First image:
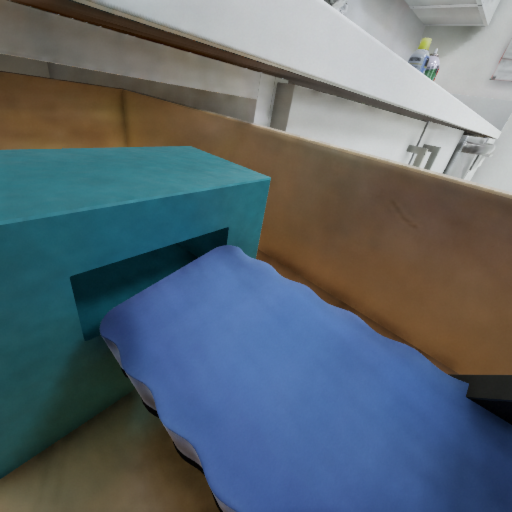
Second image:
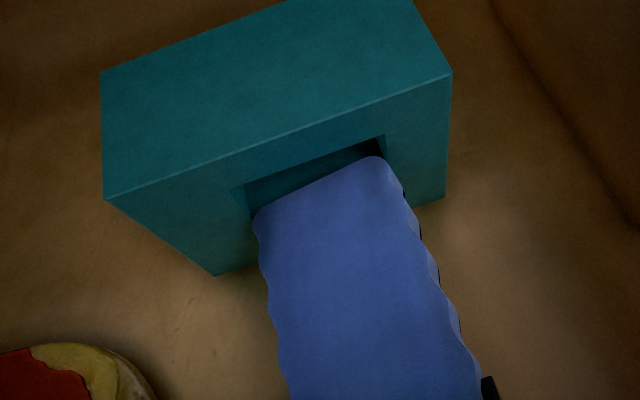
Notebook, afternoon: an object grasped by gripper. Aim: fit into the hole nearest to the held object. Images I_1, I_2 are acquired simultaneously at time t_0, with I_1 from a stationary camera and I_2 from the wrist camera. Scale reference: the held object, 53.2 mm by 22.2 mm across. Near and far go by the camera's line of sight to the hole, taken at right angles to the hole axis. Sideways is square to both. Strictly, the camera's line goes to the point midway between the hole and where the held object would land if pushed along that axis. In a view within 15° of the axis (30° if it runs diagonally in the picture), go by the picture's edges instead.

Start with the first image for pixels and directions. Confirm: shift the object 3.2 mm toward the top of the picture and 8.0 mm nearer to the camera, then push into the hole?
No. Turn the object 11° clockwise, as seen from its back end. Then make that move, and push it straight in.
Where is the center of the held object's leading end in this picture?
x=174, y=295
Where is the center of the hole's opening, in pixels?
x=167, y=276
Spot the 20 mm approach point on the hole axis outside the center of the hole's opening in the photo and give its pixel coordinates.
x=204, y=308
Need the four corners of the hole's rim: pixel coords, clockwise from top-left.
x=67, y=277, x=228, y=226, x=223, y=276, x=85, y=342
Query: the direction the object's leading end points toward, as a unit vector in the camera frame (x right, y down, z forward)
[-0.74, -0.43, 0.52]
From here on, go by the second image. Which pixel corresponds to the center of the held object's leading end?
x=324, y=194
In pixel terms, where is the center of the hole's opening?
x=312, y=180
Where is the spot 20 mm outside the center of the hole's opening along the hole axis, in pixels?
x=328, y=229
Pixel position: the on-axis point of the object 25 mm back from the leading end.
x=343, y=254
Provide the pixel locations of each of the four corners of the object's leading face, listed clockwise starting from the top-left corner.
x=255, y=207, x=370, y=151, x=389, y=180, x=285, y=229
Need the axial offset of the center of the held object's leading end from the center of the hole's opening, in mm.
1.8 mm
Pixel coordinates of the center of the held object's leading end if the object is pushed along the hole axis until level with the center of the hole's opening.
x=322, y=189
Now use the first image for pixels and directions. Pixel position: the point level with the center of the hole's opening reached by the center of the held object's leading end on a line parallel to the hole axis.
x=171, y=293
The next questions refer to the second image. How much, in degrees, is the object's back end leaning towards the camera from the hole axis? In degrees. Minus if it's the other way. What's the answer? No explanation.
1
